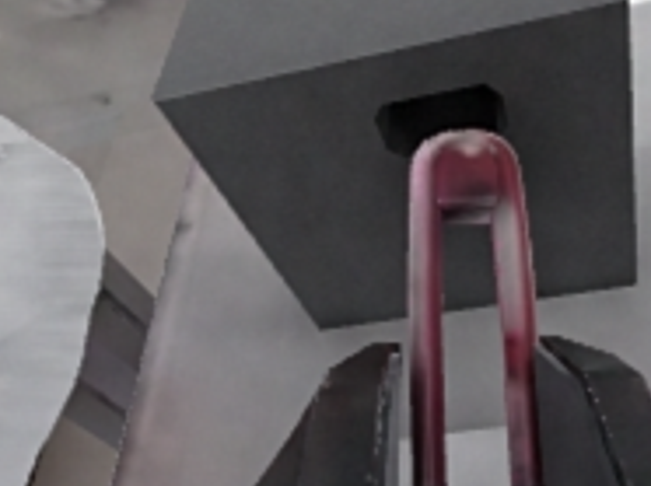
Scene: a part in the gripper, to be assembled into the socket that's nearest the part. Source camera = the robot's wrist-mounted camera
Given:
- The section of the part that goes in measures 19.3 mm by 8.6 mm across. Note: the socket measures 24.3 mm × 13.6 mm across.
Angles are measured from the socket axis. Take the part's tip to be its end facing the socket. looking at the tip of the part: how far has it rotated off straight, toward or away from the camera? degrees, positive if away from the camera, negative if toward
-11°
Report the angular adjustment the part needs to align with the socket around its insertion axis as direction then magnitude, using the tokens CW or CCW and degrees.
CCW 13
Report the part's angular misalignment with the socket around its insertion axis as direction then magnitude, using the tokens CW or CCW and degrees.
CW 13
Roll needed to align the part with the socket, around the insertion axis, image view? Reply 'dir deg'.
ccw 13
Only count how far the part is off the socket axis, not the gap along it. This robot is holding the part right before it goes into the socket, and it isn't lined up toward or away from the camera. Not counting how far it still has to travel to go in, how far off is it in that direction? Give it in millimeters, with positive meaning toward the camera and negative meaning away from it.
+2.8 mm
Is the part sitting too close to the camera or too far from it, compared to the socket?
Too close
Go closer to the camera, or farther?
Farther.
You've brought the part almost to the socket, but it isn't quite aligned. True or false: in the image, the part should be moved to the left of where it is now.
True
